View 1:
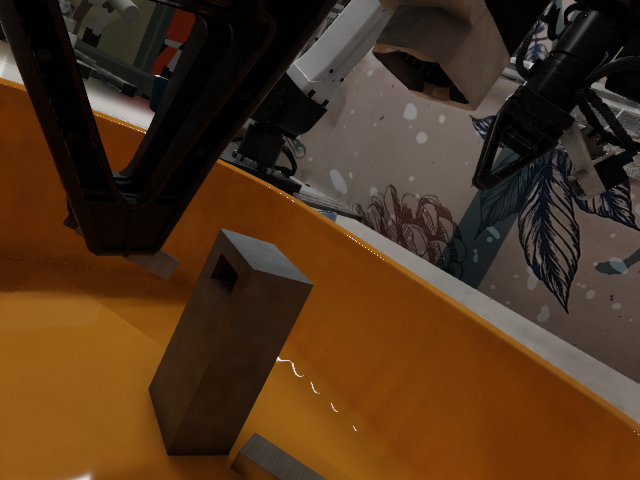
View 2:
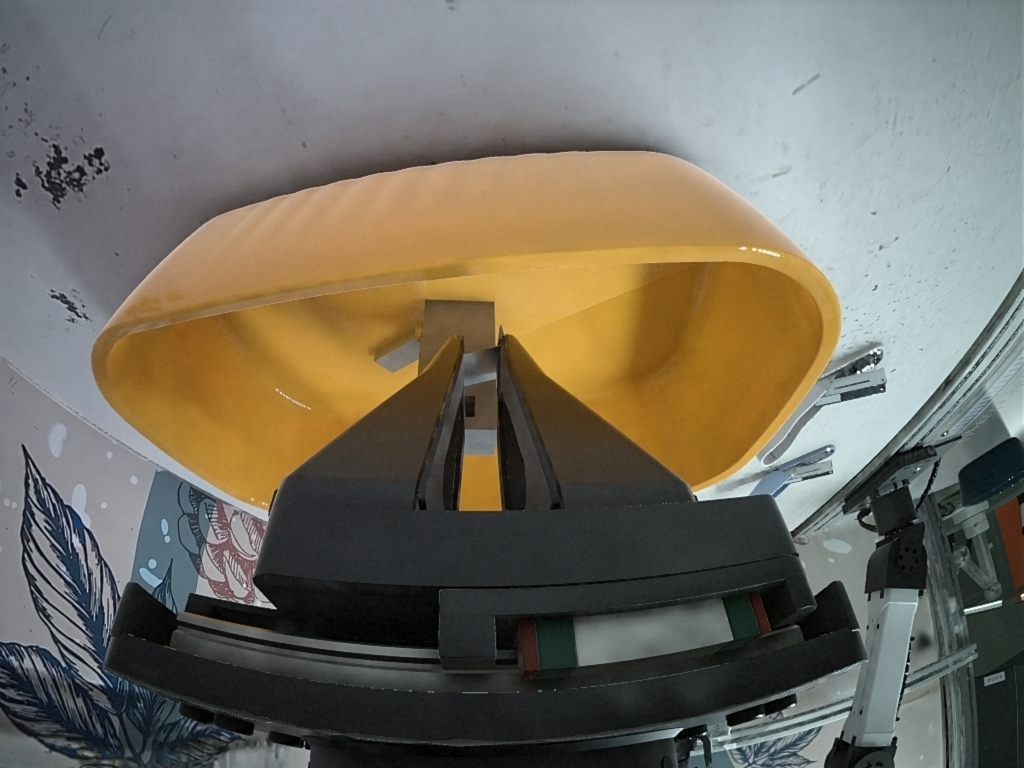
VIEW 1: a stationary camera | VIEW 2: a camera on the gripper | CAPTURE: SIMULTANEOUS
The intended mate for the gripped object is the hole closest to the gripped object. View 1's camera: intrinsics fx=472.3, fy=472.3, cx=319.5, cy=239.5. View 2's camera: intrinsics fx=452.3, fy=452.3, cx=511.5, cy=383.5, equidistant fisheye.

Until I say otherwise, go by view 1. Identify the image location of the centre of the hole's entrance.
[223, 276]

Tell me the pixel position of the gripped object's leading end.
[164, 264]

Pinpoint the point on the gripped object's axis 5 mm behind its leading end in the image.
[149, 256]

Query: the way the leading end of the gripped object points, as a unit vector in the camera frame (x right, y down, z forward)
[0.61, 0.47, 0.64]

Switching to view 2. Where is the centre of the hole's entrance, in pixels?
[453, 405]

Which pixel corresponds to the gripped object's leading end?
[479, 373]

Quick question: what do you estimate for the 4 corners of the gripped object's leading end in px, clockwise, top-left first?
[457, 369], [496, 360], [501, 377], [462, 386]

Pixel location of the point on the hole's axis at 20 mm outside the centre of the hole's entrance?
[453, 371]

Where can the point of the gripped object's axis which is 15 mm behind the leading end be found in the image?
[480, 355]

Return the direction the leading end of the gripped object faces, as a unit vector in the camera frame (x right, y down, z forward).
[-0.09, 0.32, 0.94]

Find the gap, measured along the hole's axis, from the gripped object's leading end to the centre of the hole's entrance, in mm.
13.9

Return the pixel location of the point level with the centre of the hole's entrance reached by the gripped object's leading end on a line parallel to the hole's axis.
[477, 396]

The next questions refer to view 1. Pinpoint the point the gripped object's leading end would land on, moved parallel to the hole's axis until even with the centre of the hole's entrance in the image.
[210, 275]

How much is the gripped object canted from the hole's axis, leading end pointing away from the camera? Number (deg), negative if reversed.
8

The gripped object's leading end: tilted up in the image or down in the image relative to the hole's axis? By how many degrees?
13° down

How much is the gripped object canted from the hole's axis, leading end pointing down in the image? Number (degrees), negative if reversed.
13

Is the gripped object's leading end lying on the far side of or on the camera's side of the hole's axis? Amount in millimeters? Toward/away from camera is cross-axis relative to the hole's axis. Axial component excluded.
9.0 mm to the far side

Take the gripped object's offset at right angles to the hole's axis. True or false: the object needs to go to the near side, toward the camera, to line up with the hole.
True

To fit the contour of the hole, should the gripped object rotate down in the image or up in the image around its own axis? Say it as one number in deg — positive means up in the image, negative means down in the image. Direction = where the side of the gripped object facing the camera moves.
-15

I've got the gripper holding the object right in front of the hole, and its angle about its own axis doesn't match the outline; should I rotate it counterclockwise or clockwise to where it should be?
Rotate it 15° clockwise.

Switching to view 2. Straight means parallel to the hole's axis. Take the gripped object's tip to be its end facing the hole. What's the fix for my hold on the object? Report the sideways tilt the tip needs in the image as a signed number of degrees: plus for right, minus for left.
-2°

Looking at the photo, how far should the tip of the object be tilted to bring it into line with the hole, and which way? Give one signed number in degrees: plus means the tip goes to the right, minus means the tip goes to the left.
-2°

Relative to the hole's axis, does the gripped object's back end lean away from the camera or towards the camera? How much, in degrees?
15° towards

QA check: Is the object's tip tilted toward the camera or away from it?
The tip is tilted 15° away from the camera.

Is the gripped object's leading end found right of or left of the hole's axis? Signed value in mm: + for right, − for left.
8.0

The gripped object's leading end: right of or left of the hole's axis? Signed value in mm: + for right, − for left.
8.0
